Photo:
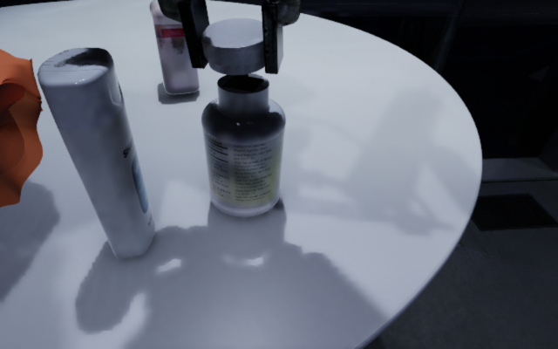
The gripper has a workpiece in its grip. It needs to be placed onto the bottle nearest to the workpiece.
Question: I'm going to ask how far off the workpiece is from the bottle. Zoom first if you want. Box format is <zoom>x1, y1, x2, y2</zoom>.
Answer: <zoom>180, 0, 280, 100</zoom>
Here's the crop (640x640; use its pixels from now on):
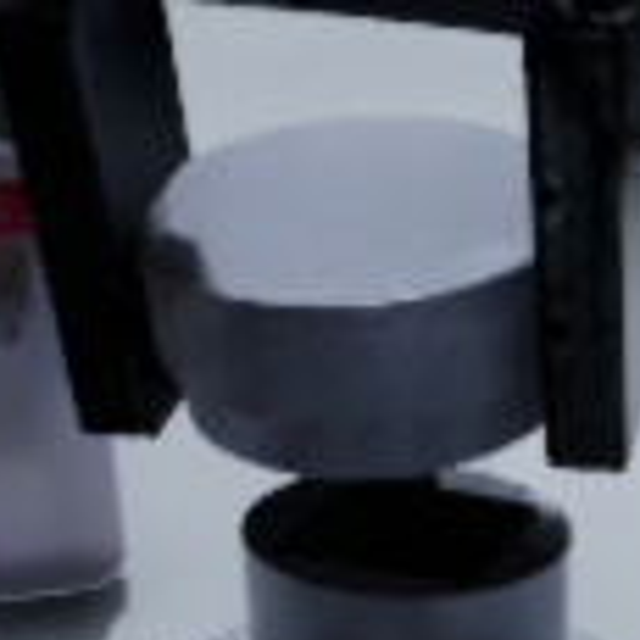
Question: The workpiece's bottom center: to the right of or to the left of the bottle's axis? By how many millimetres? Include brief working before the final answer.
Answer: Bottom at (380, 378), bottle at (407, 527)
Gap along the axis ≈ 13.8 mm
Pushed straight on, it lands at (383, 518)
Its miss has a component of 23.9 px left
Scale that way ≈ 10.27 px/mm
Offset = 23.9 / 10.27 = 2.3 mm
Answer: Left, 2.3 mm
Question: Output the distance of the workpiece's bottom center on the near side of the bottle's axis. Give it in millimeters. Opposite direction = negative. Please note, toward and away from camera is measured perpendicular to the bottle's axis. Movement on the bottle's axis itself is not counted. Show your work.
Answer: Bottom at (380, 378), bottle at (407, 527)
Gap along the axis ≈ 13.8 mm
Pushed straight on, it lands at (383, 518)
Its miss has a component of 8.1 px to the far side
Scale that way ≈ 4.15 px/mm
Offset = 8.1 / 4.15 = 2.0 mm
Answer: -2.0
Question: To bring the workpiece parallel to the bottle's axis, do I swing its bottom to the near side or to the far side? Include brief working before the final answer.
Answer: Bottom at (380, 378)
10 mm back along its center line: (367, 274)
If it were straight, that would be at (377, 268)
The difference has a component of 4.6 px to the near side
At about 3.44 px/mm, that's 4.6 / 3.44 = 1.3 mm
Its rear end leans asin(1.3 / 10) = 7° that way, so its bottom points to the far side
Answer: Near side
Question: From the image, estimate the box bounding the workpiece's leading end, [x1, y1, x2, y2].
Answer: [186, 289, 573, 479]
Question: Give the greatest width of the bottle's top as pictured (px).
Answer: 332 px
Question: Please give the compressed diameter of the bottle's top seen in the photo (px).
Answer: 135 px
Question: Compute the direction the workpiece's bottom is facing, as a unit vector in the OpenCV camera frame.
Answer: [0.03, 0.68, 0.73]
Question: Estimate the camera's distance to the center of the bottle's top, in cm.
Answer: 21.1 cm
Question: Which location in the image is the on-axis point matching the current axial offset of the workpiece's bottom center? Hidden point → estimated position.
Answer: (405, 386)
